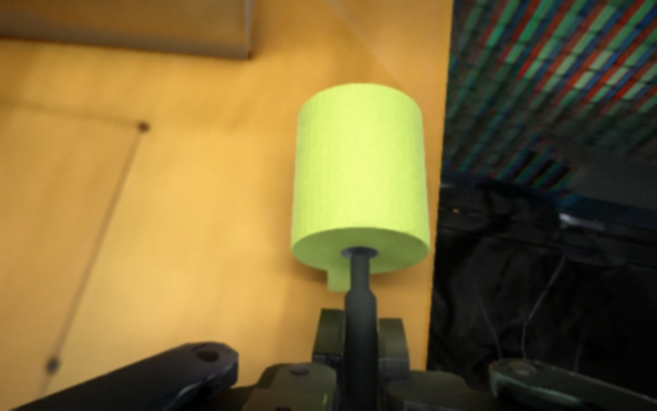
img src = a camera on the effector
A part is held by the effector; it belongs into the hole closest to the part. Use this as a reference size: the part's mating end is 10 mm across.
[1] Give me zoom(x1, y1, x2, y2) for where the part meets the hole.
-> zoom(300, 190, 450, 340)
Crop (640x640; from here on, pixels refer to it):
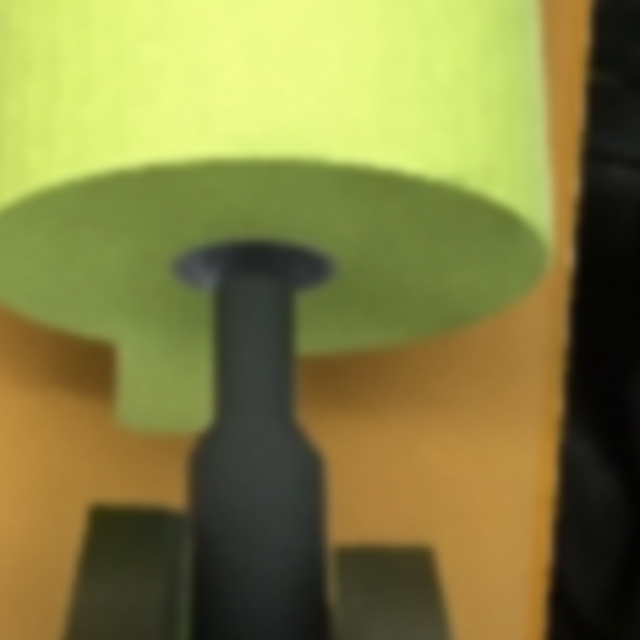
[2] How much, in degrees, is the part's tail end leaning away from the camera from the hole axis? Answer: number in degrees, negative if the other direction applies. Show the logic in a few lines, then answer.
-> Leading end at (253, 289)
20 mm back along its center line: (255, 562)
If it were straight, that would be at (254, 563)
The difference has a component of 1.2 px nearer to the camera
At about 3.13 px/mm, that's 1.2 / 3.13 = 0.4 mm
Its tail end leans asin(0.4 / 20) = 1° that way, so its leading end points further from the camera
Answer: -1
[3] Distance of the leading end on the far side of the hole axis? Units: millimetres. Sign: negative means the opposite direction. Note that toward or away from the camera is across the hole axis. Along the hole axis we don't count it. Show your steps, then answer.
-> Leading end at (253, 289), hole at (254, 269)
Gap along the axis ≈ 2.3 mm
Pushed straight in, it lands at (253, 259)
Its miss has a component of 9.3 px nearer to the camera
Scale that way ≈ 4.59 px/mm
Offset = 9.3 / 4.59 = 2.0 mm
Answer: -2.0
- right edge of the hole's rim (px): (331, 269)
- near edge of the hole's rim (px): (254, 242)
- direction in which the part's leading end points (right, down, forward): [0.02, -0.90, 0.44]
